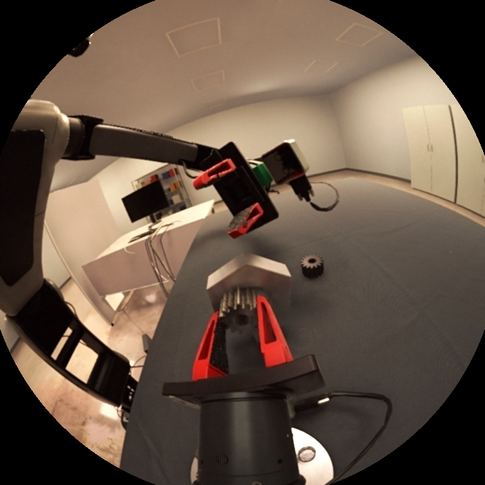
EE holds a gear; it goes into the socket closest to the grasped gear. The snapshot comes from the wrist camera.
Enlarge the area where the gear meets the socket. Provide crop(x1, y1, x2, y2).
crop(190, 240, 290, 340)
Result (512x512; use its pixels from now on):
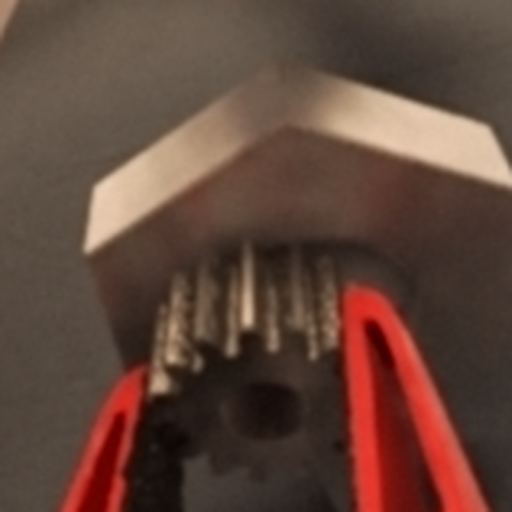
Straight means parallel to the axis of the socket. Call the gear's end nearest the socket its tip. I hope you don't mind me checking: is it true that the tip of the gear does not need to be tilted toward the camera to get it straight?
No
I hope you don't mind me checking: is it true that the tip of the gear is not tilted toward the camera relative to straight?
Yes
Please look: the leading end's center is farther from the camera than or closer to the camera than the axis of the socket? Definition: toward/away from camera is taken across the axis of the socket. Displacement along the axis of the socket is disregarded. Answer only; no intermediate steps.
Closer
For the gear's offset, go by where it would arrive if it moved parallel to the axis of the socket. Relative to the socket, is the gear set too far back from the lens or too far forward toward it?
Too far forward toward the lens, 5 mm.
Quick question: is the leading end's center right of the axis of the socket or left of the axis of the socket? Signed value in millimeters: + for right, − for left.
-11
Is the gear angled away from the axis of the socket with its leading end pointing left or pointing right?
Right
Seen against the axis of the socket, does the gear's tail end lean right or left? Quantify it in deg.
Left, 2°
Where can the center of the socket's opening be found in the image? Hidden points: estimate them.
x=316, y=316
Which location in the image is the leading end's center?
x=263, y=321
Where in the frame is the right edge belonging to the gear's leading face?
x=368, y=311
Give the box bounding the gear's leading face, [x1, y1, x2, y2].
[159, 238, 368, 394]
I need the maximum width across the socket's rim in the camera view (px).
212 px
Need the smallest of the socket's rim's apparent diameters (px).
149 px
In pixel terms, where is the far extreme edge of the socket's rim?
x=323, y=385
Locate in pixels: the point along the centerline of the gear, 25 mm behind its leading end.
x=265, y=410
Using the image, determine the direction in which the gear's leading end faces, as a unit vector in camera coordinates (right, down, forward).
[-0.02, -0.36, 0.93]
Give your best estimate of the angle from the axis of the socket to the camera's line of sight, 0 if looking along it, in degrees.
45°
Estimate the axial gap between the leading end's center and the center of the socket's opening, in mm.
4 mm
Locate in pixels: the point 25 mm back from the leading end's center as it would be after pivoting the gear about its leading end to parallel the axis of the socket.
x=272, y=416
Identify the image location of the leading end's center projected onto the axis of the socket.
x=318, y=330
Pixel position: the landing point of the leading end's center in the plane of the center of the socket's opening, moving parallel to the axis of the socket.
x=261, y=308
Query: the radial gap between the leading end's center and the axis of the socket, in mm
12 mm
